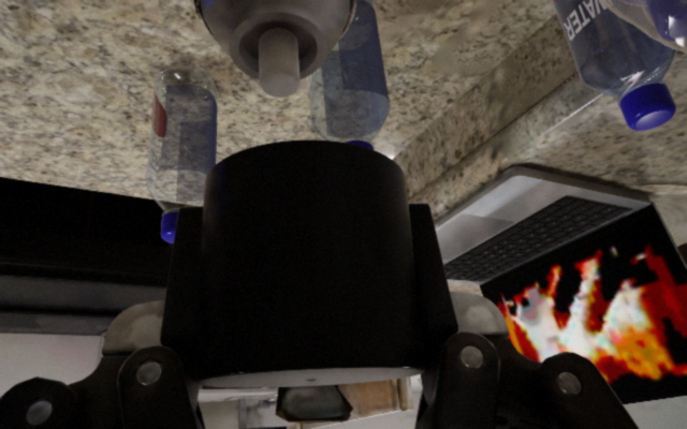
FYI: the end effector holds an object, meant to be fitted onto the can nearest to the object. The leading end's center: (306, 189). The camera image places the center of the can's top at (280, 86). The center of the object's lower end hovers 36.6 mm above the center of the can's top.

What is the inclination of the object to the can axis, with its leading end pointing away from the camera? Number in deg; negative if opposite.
-4

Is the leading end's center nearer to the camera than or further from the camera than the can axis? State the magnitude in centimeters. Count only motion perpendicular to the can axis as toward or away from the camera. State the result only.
Nearer, 0.31 cm

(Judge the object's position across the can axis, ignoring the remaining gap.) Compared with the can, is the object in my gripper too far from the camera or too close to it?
It's too close to the camera.

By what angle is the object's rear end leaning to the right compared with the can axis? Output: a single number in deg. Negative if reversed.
-2

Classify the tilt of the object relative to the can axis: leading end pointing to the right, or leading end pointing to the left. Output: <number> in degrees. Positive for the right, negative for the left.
2
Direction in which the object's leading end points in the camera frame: [-0.05, -0.93, 0.37]
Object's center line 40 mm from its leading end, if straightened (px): (316, 343)
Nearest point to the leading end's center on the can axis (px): (284, 195)
